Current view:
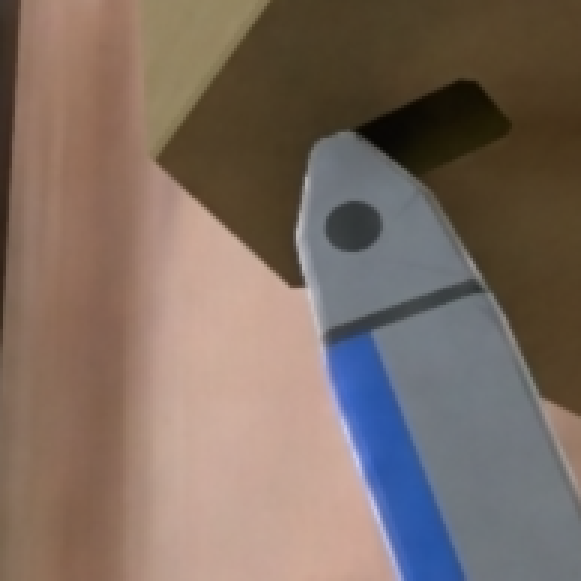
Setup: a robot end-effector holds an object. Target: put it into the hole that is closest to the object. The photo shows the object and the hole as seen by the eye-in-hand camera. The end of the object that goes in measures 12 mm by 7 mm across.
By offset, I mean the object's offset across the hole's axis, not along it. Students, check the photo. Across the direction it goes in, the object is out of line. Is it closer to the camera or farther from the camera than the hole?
Closer
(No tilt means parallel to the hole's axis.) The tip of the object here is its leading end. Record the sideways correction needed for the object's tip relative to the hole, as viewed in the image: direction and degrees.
Right, 11°
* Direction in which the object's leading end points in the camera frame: [-0.31, -0.76, 0.57]
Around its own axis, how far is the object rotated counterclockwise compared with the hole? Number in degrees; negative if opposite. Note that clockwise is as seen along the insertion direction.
-21
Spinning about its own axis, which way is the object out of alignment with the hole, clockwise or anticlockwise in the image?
It's out clockwise.
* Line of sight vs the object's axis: 58°
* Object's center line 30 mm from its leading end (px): (485, 527)
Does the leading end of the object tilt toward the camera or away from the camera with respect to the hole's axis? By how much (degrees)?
Toward, 8°
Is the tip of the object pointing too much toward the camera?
Yes
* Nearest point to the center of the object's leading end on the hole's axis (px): (424, 168)
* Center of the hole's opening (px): (419, 137)
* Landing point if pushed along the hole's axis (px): (332, 124)
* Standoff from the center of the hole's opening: 3.0 mm
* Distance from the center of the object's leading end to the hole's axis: 6.9 mm
